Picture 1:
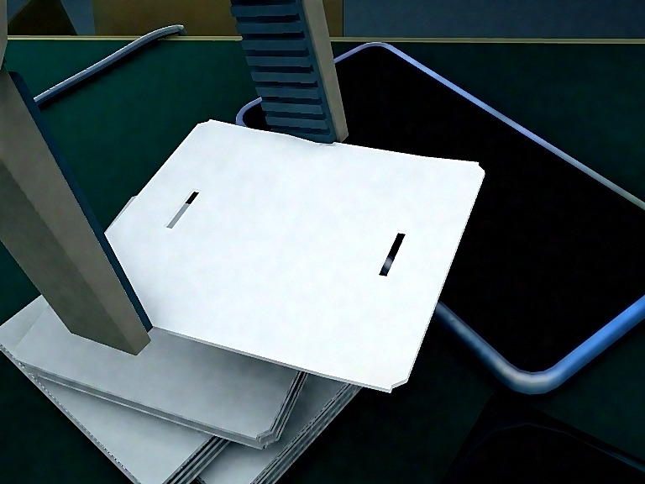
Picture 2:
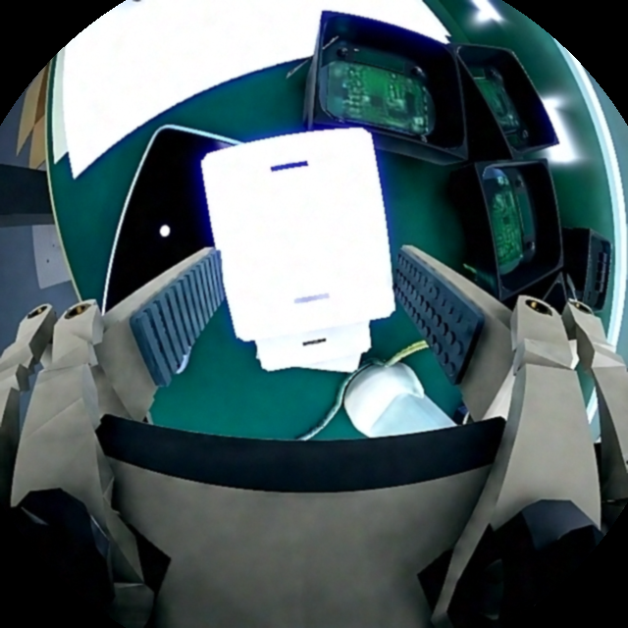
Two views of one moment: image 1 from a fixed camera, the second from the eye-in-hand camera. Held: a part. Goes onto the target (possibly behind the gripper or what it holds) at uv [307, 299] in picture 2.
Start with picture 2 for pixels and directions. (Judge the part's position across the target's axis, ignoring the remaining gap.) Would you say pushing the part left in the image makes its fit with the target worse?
Yes
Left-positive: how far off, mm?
6 mm
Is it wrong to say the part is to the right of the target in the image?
Yes
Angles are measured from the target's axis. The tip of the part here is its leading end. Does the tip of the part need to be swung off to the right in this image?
No.
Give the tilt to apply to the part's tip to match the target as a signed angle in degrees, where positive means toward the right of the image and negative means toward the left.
-3°
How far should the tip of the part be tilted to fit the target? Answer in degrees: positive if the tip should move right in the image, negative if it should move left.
-3°
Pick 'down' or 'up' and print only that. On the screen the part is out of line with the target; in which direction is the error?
up
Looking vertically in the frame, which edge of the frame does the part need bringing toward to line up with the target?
The bottom edge
